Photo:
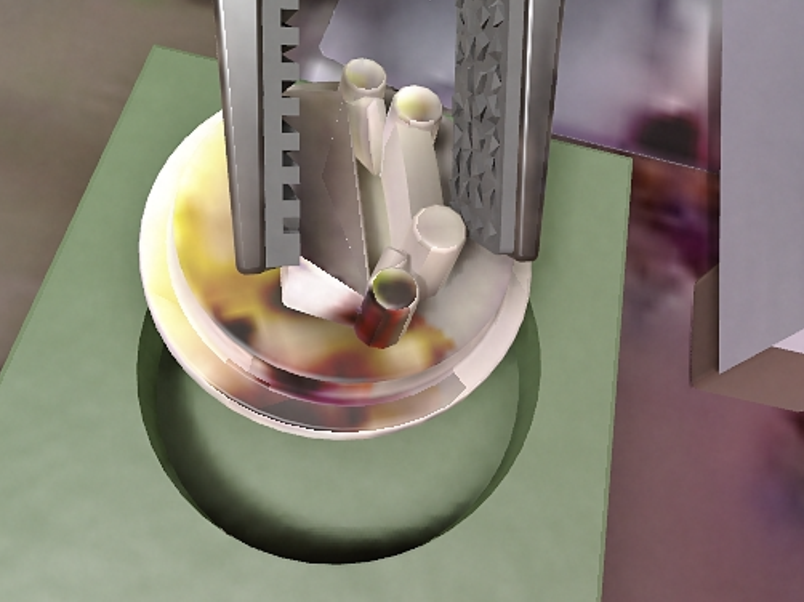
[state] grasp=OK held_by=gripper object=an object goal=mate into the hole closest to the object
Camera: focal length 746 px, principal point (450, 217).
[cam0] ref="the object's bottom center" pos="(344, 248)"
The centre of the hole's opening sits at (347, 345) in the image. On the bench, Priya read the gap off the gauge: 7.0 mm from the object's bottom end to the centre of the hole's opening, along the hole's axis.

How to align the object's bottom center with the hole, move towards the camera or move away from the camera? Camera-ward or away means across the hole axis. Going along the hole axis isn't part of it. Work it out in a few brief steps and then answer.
Bottom at (344, 248), hole at (347, 345)
Gap along the axis ≈ 7.0 mm
Pushed straight in, it lands at (343, 263)
Its miss has a component of 81.4 px away from the camera
Scale that way ≈ 5.21 px/mm
Offset = 81.4 / 5.21 = 15.6 mm
Final answer: towards
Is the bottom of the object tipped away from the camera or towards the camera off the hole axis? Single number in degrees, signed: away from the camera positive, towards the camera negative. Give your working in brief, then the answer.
Bottom at (344, 248)
20 mm back along its center line: (360, 192)
If it were straight, that would be at (348, 196)
The difference has a component of 5.8 px away from the camera
At about 5.69 px/mm, that's 5.8 / 5.69 = 1.0 mm
Its upper end leans asin(1.0 / 20) = 3° that way, so its bottom points towards the camera
Final answer: -3
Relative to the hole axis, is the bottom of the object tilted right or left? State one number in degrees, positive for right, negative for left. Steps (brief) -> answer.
Bottom at (344, 248)
20 mm back along its center line: (360, 192)
If it were straight, that would be at (348, 196)
The difference has a component of 11.7 px right
At about 6.5 px/mm, that's 11.7 / 6.5 = 1.8 mm
Its upper end leans asin(1.8 / 20) = 5° that way, so its bottom points left
Final answer: -5
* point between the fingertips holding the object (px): (378, 243)
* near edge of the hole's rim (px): (329, 564)
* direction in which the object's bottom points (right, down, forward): [-0.24, 0.47, 0.85]
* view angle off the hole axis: 16 deg
